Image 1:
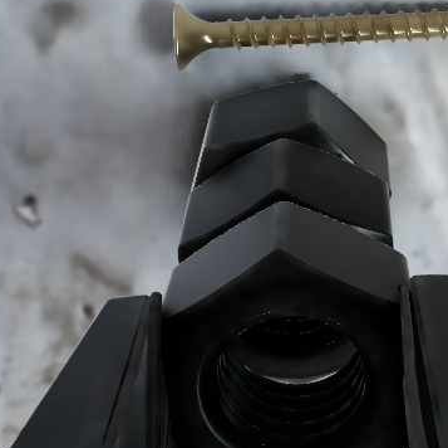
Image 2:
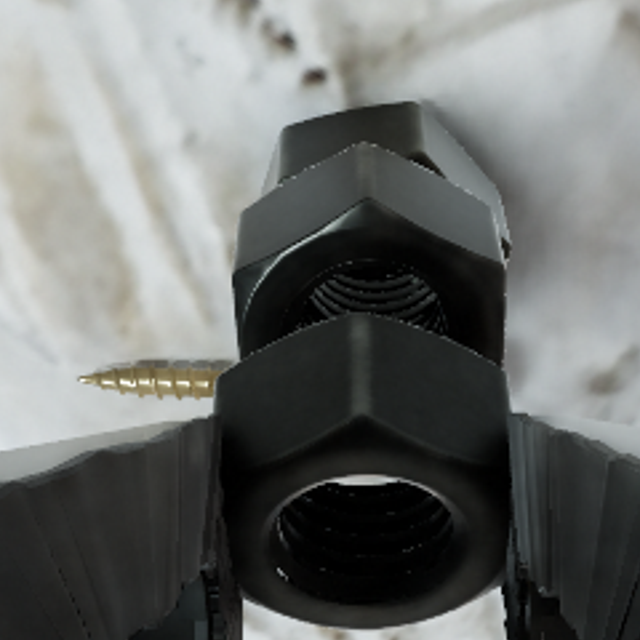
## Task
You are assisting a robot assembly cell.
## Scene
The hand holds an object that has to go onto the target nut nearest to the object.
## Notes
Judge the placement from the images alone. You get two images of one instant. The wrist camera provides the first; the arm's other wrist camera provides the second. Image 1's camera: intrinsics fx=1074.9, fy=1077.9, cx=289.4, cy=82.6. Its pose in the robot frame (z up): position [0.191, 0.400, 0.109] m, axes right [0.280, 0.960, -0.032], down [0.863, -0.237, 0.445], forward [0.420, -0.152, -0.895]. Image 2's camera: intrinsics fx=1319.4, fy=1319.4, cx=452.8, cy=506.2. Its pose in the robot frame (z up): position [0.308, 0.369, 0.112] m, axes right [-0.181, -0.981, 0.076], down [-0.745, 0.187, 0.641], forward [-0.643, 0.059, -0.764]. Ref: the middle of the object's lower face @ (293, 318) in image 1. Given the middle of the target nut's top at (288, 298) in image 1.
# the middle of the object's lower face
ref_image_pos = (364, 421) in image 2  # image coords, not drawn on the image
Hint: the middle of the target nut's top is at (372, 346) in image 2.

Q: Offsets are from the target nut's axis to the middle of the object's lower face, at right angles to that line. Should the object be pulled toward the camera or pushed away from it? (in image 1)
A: pushed
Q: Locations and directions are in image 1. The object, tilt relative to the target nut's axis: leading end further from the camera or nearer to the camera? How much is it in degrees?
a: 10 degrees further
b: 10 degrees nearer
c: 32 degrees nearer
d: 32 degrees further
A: a
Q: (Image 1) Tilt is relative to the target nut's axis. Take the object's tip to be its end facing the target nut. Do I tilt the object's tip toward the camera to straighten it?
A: Yes.
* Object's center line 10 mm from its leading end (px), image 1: (290, 378)
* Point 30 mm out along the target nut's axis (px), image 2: (387, 617)
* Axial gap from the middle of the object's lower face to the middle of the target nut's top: 6.3 mm
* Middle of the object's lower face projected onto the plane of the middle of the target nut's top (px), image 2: (362, 374)
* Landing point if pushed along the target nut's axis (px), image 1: (295, 276)
